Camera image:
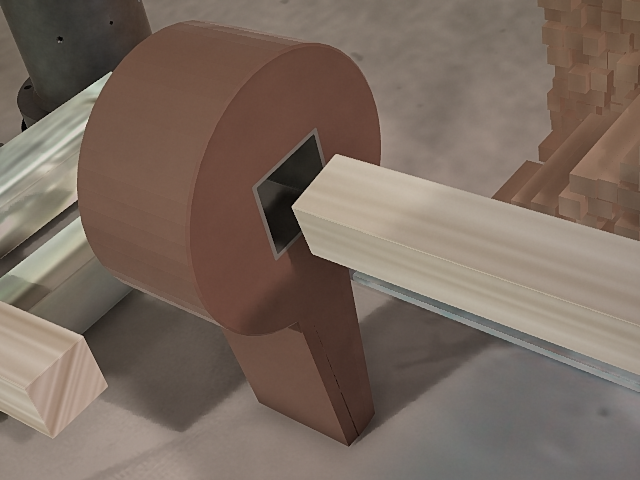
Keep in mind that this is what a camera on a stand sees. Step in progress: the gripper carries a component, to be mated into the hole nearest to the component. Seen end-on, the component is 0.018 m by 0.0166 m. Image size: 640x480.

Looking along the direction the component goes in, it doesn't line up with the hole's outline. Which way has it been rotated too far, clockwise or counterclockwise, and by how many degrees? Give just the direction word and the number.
counterclockwise 7
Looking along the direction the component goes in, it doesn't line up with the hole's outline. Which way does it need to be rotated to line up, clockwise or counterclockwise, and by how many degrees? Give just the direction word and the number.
clockwise 7
